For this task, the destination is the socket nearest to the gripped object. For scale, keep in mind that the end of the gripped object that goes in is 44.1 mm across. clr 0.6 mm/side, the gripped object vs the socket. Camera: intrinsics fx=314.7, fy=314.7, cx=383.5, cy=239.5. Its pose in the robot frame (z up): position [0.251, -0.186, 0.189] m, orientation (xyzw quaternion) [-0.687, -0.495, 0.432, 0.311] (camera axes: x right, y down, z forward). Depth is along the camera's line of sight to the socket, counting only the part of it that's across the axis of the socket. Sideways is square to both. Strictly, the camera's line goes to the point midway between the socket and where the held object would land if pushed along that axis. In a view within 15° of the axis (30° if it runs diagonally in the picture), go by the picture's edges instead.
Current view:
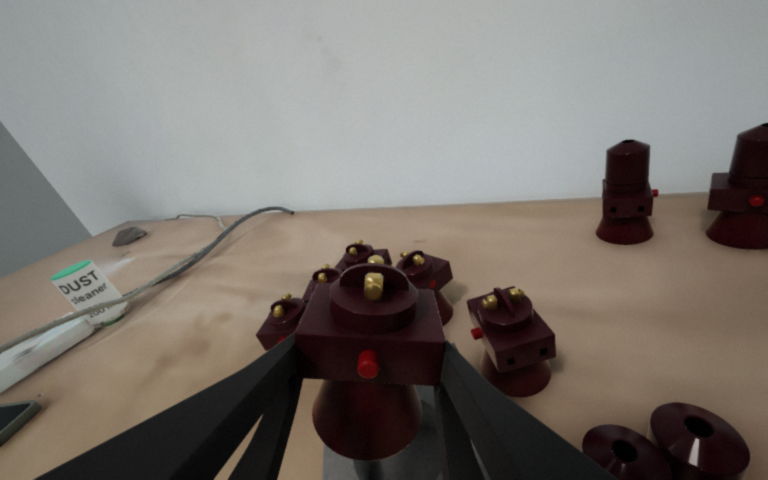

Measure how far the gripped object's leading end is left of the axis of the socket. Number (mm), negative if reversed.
6
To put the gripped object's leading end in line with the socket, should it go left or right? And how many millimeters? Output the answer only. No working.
6 mm right
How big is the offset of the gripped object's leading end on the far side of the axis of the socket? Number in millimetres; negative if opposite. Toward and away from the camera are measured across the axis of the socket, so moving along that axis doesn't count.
-3
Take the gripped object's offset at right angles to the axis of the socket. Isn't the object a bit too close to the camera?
Yes
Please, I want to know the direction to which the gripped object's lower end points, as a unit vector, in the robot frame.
[0.07, -0.35, -0.93]
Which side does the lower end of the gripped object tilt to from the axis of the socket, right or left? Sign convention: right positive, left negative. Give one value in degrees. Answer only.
-21
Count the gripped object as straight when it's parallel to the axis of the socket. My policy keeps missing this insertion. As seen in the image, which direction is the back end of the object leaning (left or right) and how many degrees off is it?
Right, 21 degrees
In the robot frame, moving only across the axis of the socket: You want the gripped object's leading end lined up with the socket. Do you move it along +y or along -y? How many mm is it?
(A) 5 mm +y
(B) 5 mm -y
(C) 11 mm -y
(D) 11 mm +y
A
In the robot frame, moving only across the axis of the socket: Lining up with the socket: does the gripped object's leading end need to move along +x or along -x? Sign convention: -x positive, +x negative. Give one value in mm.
4
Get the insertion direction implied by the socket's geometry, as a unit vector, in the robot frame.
[0.00, 0.00, -1.00]
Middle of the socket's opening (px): (399, 441)
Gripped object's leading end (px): (367, 407)
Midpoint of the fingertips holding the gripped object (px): (371, 347)
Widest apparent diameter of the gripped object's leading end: 110 px
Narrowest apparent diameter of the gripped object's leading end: 94 px
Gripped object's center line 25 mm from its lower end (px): (370, 357)
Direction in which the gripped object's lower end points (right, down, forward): [-0.06, 0.94, 0.35]
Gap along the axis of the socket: 34 mm
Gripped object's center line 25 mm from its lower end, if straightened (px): (347, 365)
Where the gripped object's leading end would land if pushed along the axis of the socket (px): (390, 453)
